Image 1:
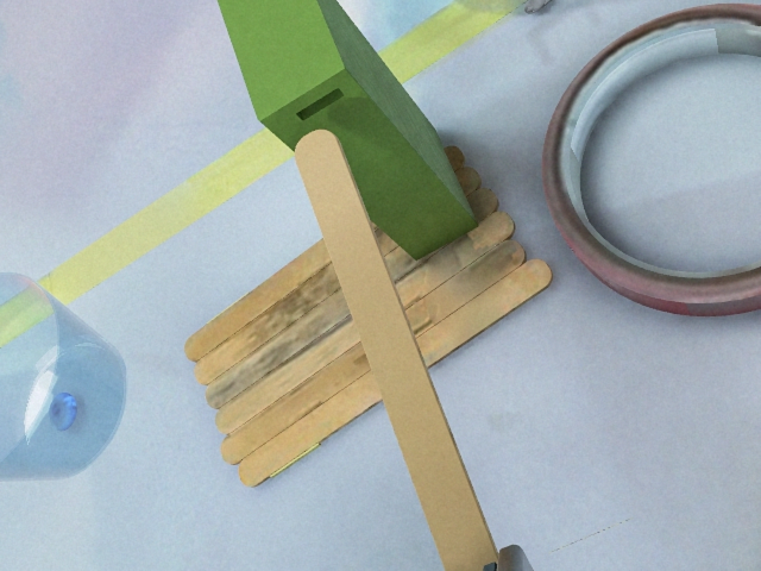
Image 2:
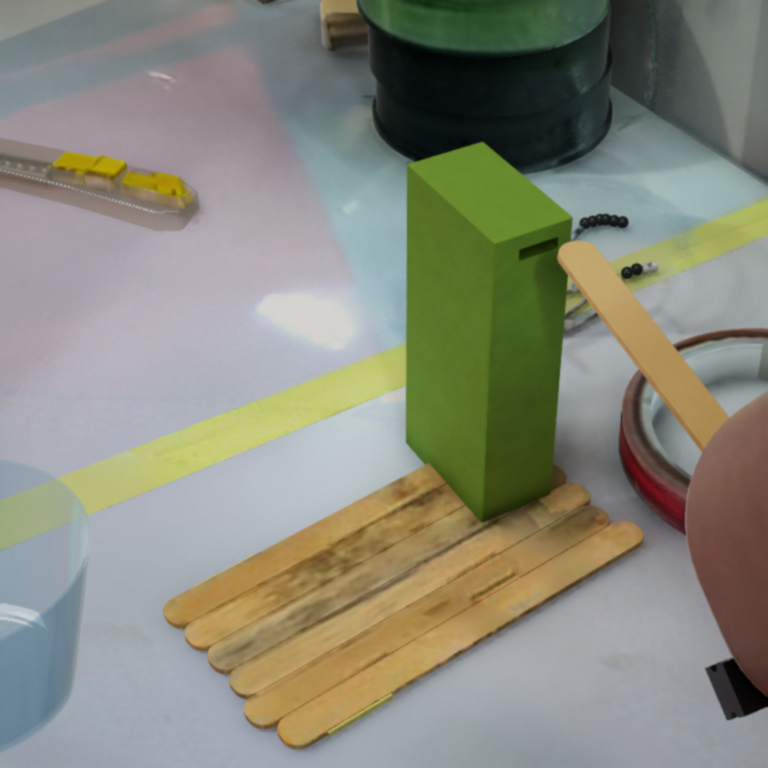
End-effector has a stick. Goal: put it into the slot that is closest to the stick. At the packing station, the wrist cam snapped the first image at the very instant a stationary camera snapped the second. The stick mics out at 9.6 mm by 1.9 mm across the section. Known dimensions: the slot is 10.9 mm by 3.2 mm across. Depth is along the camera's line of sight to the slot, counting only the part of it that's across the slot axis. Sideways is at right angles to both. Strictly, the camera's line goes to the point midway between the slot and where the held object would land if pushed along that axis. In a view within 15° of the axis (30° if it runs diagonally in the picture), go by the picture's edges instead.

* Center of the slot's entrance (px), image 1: (320, 104)
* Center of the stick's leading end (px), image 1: (311, 134)
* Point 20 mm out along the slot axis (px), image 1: (348, 176)
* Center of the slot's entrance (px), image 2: (538, 248)
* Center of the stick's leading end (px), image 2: (569, 244)
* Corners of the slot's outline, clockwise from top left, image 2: (519, 249), (558, 236), (557, 247), (518, 261)
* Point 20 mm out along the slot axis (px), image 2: (587, 292)
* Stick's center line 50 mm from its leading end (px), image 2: (689, 400)
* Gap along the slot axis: 13.6 mm
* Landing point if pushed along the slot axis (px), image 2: (536, 215)
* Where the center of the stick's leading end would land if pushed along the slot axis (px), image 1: (292, 84)
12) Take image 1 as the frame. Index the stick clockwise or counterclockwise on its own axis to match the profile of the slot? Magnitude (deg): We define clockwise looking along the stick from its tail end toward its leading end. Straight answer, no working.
Counterclockwise, 1°
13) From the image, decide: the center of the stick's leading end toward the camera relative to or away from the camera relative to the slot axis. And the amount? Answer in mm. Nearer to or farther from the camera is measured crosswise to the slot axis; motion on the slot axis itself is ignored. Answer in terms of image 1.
Toward, 8.9 mm
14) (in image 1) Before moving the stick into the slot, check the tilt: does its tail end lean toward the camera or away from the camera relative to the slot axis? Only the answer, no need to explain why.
Away
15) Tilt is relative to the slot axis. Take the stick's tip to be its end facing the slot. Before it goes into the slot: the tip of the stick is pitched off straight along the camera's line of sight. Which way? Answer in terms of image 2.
Toward the lens
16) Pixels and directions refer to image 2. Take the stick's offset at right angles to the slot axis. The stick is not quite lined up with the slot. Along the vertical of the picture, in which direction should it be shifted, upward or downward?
Downward
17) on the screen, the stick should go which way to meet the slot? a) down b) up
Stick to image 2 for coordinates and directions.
a
